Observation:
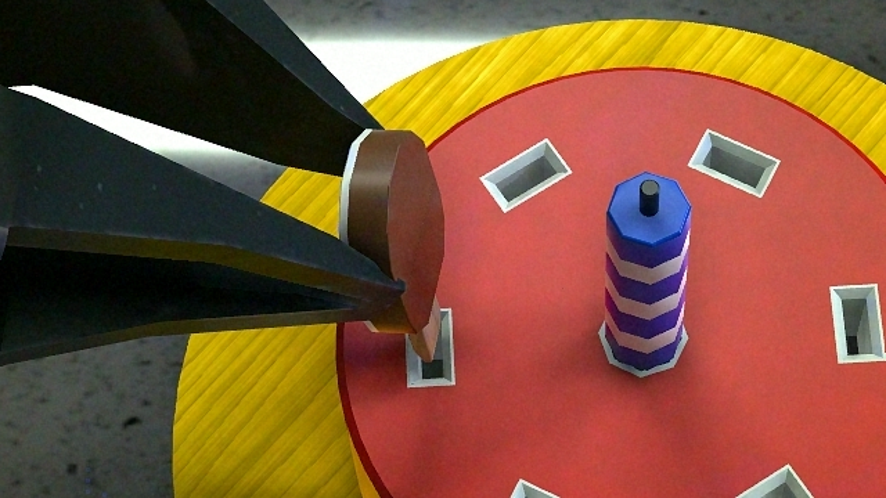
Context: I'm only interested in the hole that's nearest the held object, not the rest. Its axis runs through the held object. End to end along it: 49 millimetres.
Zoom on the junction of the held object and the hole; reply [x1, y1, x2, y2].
[320, 210, 550, 440]
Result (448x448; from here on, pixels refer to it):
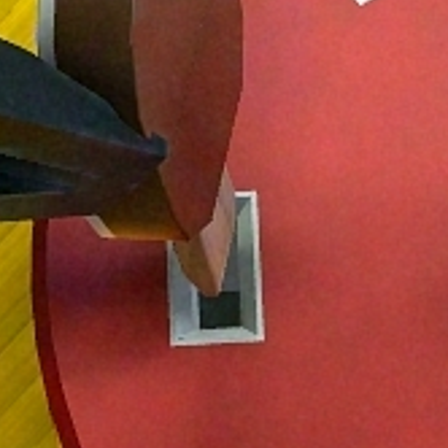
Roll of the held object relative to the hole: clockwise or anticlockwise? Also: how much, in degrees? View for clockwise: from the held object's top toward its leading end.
11.9° clockwise
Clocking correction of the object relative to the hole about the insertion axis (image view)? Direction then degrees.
CCW 11.9 deg
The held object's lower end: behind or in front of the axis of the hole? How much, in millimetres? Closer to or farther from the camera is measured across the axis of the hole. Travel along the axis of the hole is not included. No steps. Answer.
0.6 mm in front
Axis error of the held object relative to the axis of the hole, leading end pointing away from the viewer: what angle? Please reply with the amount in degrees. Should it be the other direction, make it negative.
-13.5
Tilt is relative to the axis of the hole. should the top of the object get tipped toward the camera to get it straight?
yes
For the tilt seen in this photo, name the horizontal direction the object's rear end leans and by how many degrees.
Left, 7.1°
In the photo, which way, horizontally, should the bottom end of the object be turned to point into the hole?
Left
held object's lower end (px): [219, 261]
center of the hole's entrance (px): [213, 268]
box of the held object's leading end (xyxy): [201, 223, 237, 300]
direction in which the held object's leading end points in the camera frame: [0.19, 0.59, 0.78]
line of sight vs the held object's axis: 36.6°
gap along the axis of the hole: 2.7 mm
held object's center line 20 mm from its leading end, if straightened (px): [207, 169]
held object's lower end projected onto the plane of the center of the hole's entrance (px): [220, 273]
